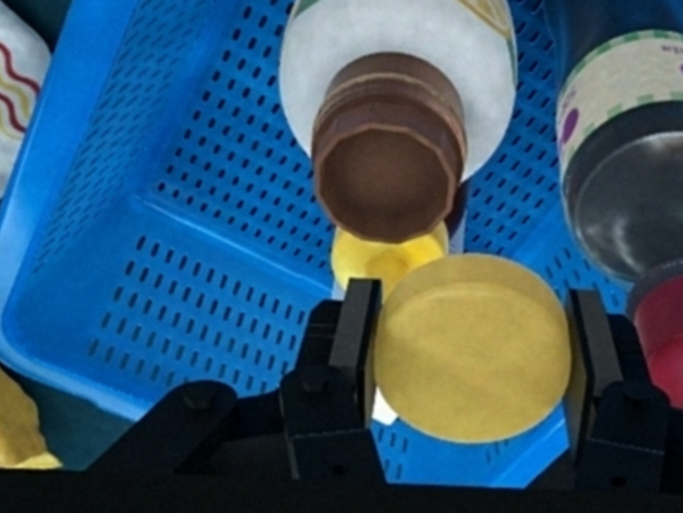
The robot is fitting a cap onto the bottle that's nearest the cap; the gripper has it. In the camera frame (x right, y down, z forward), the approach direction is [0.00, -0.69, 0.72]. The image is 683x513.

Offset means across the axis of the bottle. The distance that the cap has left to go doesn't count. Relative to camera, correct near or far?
Near

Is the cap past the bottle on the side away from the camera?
Yes

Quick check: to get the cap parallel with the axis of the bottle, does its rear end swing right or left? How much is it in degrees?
Right, 0.6 degrees

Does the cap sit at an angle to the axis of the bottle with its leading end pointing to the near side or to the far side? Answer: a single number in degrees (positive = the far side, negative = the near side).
6.8

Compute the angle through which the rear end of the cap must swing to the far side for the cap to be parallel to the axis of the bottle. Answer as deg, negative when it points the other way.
6.8
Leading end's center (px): [472, 332]
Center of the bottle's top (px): [384, 186]
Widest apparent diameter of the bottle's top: 143 px
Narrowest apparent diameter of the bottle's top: 119 px
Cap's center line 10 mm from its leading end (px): [472, 360]
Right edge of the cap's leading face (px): [566, 340]
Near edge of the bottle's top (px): [386, 123]
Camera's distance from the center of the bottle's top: 24.1 cm
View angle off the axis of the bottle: 33.9 degrees
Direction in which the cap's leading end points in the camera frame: [0.00, -0.60, 0.80]
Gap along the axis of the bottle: 45 mm
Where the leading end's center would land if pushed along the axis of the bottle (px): [474, 210]
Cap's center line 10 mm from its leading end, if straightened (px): [472, 365]
